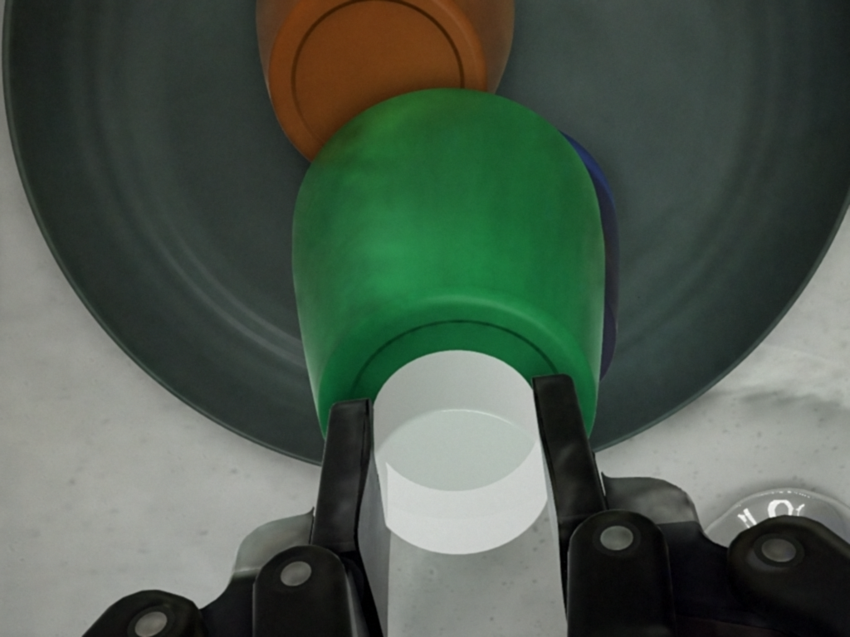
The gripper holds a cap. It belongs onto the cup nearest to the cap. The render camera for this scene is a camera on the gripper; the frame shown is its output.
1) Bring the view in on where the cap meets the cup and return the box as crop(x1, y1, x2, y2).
crop(280, 107, 810, 637)
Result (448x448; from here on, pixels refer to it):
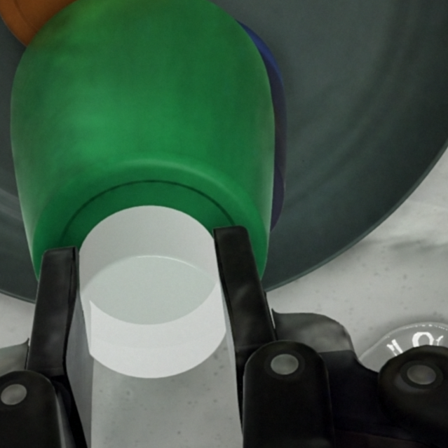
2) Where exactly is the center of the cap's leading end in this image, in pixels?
(148, 267)
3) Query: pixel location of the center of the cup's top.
(149, 259)
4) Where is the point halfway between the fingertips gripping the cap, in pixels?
(148, 273)
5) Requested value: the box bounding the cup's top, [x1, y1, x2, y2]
[31, 154, 268, 351]
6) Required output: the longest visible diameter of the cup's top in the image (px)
237 px
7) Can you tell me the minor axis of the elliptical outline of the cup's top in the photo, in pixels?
196 px
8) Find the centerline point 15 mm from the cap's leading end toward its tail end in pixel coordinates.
(151, 311)
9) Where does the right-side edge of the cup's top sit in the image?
(268, 252)
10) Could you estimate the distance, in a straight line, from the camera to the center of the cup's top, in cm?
18.6 cm
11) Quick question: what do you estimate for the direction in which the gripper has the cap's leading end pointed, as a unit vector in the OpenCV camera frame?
[-0.01, -0.47, 0.88]
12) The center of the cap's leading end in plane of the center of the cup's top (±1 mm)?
no
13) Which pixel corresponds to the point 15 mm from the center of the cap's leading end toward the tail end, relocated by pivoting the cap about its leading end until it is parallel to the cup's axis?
(151, 312)
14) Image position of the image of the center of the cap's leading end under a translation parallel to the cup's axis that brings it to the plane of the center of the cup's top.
(147, 246)
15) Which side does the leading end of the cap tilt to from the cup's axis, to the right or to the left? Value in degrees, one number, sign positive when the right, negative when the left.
0.0
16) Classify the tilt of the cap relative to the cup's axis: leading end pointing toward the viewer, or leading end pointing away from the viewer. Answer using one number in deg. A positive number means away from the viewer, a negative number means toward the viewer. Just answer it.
0.9
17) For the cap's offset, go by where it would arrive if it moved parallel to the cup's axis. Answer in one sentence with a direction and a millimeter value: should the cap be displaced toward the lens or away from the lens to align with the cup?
It should be displaced 3 mm away from the lens.
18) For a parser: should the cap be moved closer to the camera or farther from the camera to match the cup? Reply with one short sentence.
It should be moved farther from the camera.
